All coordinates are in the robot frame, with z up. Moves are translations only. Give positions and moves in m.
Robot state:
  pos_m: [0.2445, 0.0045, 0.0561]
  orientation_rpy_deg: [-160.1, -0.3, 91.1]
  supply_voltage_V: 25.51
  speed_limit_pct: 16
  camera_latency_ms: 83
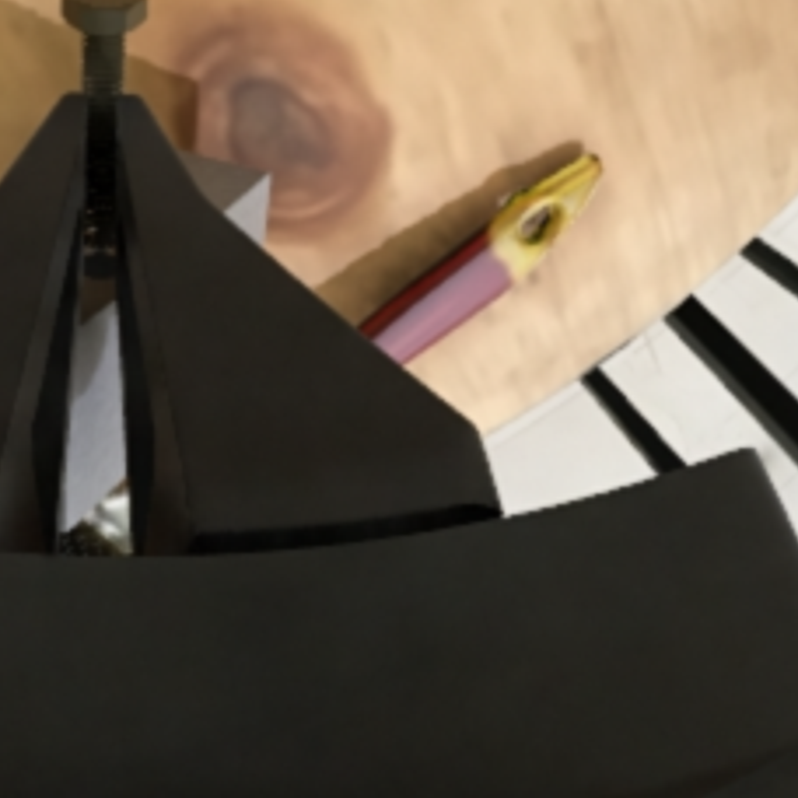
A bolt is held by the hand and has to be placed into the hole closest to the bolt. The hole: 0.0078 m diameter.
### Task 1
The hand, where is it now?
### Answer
[0.2445, 0.0045, 0.0561]
